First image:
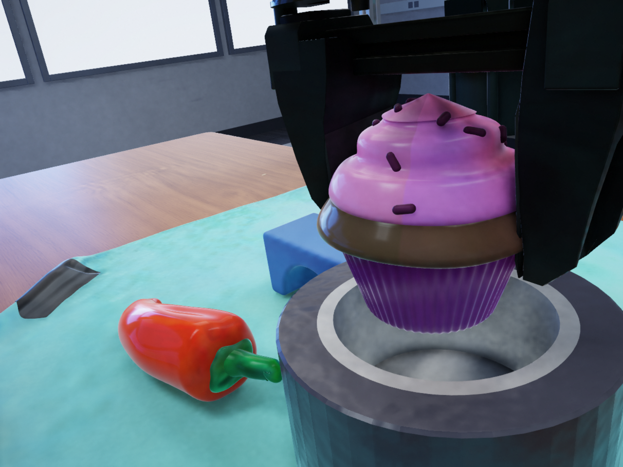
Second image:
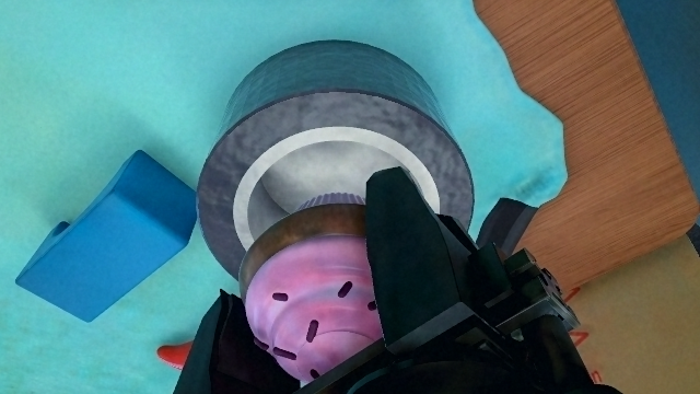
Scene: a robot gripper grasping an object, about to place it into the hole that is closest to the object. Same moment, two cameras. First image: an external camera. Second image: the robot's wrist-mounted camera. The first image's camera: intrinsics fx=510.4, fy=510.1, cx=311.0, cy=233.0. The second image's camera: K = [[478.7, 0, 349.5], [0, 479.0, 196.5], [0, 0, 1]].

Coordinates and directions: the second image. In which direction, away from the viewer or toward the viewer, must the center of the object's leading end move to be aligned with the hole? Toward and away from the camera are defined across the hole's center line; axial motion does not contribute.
Toward

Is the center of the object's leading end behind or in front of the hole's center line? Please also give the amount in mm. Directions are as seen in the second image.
Behind, 3 mm

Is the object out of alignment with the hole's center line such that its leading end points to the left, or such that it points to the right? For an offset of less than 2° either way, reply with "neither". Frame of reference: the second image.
neither

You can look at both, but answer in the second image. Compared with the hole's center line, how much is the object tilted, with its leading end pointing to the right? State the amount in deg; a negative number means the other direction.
+0.8

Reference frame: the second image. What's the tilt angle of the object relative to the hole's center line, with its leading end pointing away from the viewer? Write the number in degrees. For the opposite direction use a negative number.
+1.4

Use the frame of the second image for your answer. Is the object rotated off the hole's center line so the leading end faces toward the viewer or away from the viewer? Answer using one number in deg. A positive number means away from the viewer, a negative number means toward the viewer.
+1.4

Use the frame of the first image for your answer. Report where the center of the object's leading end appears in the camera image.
[429, 303]

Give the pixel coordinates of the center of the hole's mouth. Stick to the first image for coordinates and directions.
[440, 311]

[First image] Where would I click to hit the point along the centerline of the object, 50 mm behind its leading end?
[427, 96]

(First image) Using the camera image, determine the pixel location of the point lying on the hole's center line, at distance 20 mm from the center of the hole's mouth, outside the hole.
[438, 238]

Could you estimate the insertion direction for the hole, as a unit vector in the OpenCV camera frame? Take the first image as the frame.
[0.12, 0.92, 0.37]

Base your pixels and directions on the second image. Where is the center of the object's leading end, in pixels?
[338, 232]

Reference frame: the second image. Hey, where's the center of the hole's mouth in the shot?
[337, 219]

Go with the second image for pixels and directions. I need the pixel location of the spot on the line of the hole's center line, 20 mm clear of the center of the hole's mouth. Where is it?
[339, 265]

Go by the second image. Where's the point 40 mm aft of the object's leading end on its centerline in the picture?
[340, 339]

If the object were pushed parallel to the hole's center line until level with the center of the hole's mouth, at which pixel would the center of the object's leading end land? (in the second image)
[338, 226]

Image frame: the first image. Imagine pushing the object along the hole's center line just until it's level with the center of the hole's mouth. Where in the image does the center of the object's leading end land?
[429, 313]
